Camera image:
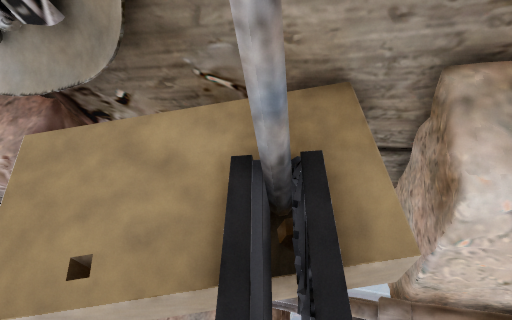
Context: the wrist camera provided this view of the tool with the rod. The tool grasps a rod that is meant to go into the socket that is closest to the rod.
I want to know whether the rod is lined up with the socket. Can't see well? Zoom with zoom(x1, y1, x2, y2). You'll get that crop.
zoom(230, 160, 350, 280)
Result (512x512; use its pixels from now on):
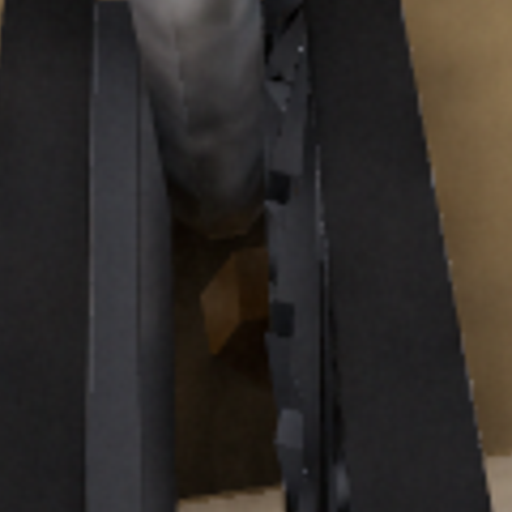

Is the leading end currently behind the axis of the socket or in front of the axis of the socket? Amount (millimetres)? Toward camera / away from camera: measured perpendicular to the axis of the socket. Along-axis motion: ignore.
behind, 9 mm

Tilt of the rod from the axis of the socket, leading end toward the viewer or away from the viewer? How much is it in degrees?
toward, 1 degree
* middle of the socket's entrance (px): (276, 312)
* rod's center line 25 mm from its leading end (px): (198, 35)
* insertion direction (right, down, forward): [0.11, 0.55, 0.83]
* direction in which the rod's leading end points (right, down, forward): [0.12, 0.56, 0.82]
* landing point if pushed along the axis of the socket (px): (221, 219)
